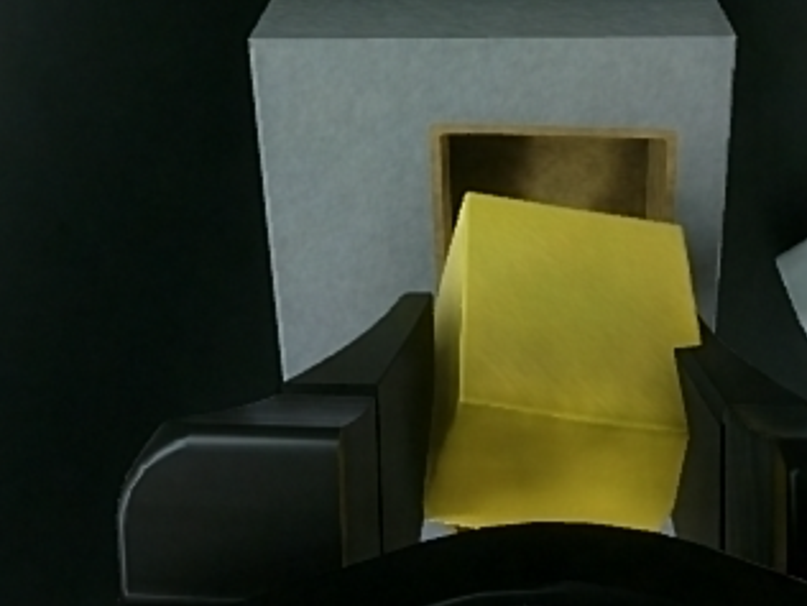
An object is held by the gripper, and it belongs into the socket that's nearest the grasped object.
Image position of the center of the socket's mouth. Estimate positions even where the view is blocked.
[552, 233]
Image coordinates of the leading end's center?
[550, 273]
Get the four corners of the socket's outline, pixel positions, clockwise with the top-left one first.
[439, 133], [669, 133], [659, 328], [446, 324]
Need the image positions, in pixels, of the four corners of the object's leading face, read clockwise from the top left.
[465, 189], [685, 221], [623, 347], [429, 319]
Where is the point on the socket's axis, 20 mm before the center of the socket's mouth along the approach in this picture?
[558, 307]
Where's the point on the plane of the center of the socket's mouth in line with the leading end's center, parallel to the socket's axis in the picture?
[547, 232]
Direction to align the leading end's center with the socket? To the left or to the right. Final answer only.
right
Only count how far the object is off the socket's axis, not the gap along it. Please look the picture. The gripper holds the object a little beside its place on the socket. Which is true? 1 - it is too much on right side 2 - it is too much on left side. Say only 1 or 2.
2
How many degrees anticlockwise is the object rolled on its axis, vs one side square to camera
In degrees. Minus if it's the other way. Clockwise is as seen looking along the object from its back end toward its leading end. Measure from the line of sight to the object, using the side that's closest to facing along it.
-15
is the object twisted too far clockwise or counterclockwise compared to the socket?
clockwise
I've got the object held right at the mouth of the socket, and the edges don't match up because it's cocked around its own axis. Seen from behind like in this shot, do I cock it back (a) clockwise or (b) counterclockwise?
b
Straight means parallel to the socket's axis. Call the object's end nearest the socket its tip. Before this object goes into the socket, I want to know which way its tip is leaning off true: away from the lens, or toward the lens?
Toward the lens
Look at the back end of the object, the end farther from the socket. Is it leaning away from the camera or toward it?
Away
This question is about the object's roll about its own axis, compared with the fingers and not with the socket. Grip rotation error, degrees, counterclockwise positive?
-13°
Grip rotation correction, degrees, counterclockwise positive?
+13°
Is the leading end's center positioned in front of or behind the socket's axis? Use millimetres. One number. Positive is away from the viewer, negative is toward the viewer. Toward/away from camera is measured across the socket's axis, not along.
-0.2
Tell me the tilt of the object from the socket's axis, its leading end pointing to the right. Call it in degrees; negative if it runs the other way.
+1
